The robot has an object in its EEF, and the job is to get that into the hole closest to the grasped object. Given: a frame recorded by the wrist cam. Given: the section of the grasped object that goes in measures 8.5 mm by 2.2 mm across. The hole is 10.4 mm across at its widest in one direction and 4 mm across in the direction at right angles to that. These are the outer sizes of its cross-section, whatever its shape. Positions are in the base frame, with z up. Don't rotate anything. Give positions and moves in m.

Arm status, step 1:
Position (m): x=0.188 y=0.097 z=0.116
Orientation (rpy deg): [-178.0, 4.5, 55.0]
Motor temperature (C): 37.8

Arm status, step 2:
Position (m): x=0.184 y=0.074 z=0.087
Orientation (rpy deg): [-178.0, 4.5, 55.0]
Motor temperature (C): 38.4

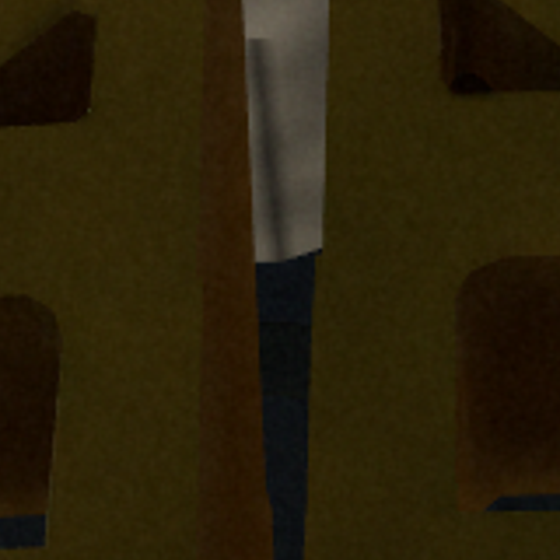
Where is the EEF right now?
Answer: x=0.184 y=0.074 z=0.087

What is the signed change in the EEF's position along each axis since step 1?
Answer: x=-0.004 y=-0.023 z=-0.029
